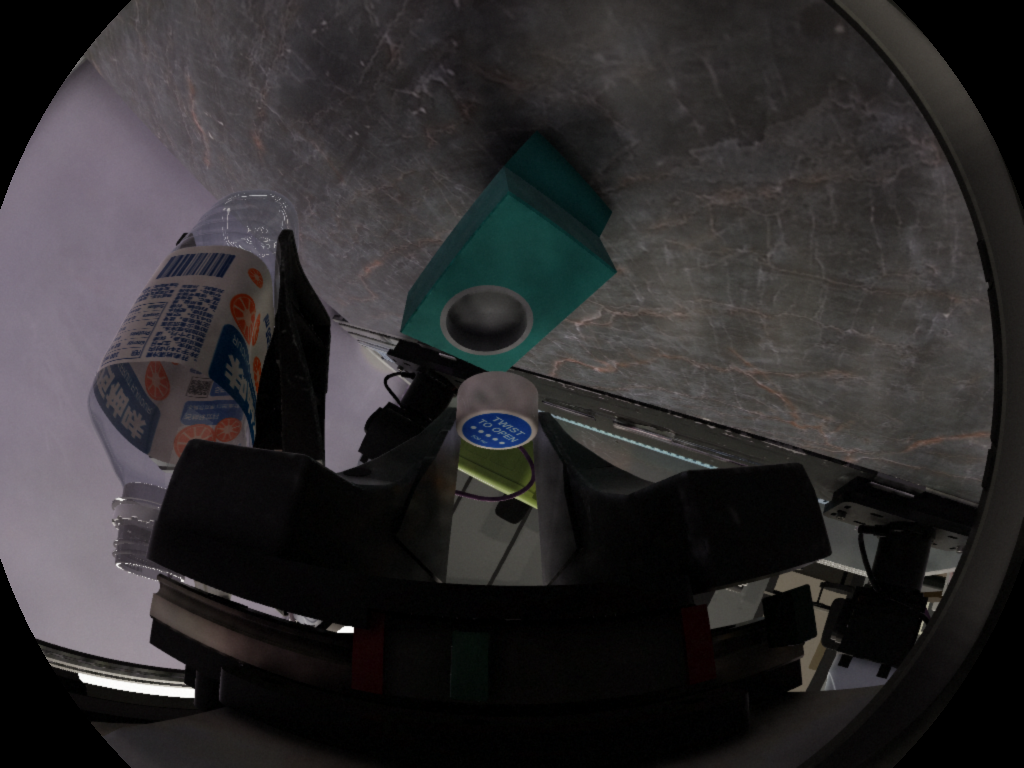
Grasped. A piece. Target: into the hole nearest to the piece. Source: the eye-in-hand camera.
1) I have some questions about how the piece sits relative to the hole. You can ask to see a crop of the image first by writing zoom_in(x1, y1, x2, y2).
zoom_in(370, 230, 580, 440)
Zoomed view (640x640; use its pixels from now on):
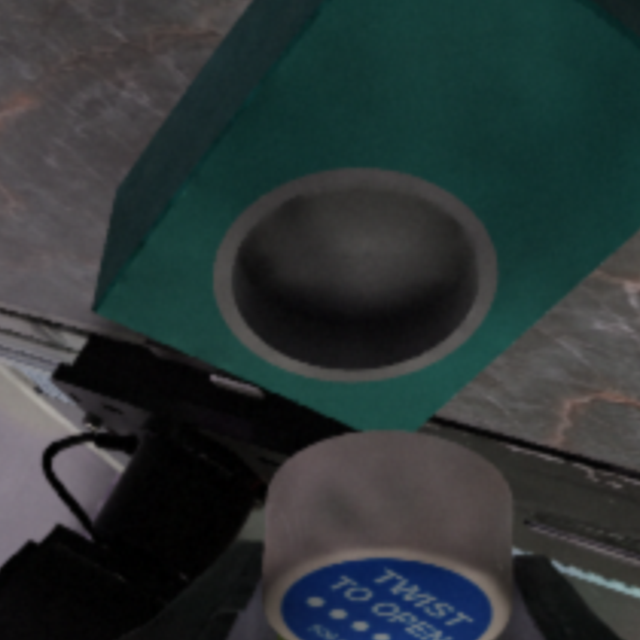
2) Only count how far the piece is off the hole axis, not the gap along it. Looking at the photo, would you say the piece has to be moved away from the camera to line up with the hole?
No
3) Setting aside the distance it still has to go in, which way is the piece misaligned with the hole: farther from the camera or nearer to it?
Farther
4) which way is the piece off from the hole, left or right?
right
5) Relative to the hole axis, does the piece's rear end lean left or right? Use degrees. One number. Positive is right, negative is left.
-4
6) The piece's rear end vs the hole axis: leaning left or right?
Left
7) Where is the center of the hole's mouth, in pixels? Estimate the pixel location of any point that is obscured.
(355, 283)
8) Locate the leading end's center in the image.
(389, 506)
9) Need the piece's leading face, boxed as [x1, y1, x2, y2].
[267, 429, 512, 571]
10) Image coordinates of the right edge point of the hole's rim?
(479, 277)
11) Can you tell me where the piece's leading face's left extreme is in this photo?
(267, 506)
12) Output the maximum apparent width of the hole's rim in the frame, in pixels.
248 px
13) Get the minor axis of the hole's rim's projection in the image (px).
185 px
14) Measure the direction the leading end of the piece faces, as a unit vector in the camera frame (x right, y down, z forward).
[0.00, -0.80, 0.60]
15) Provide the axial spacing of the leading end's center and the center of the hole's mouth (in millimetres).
29.8 mm
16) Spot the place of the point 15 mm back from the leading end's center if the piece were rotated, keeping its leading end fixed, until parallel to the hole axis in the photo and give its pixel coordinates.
(396, 608)
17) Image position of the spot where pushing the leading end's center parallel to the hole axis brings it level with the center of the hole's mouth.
(378, 340)
